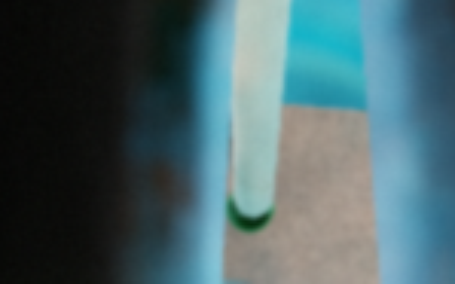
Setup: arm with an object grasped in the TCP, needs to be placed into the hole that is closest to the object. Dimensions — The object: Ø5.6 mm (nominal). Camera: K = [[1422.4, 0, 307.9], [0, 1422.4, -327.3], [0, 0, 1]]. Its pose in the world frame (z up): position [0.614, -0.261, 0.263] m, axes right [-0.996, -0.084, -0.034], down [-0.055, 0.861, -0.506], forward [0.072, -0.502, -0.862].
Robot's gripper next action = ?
Tilt the object's rear end 4° left, pivoting on its leading end. Move the object 3 mm left and 4 mm up in the image. Then push it straight in.
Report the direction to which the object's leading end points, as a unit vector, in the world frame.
[0.07, 0.02, -1.00]
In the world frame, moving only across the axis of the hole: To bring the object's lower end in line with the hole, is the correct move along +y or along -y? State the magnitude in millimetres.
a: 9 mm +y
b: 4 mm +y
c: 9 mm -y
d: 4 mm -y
d
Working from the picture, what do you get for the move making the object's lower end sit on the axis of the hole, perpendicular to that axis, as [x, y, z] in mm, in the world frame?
[2.9, -3.6, 0.0]
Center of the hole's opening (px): (250, 207)
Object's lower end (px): (253, 198)
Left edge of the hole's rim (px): (229, 207)
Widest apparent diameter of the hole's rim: 45 px
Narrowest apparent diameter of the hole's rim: 42 px
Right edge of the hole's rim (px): (271, 207)
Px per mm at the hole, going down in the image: 6.4
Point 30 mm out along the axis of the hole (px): (236, 169)
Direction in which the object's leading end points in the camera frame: [-0.04, 0.52, 0.85]
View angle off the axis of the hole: 11°
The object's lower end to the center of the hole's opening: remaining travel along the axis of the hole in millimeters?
Hard to tell from nearly end-on: roughly 19 to 45 mm. A side view would help.
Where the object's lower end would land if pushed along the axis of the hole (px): (265, 232)
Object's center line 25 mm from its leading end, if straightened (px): (240, 162)
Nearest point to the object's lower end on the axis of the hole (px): (236, 171)
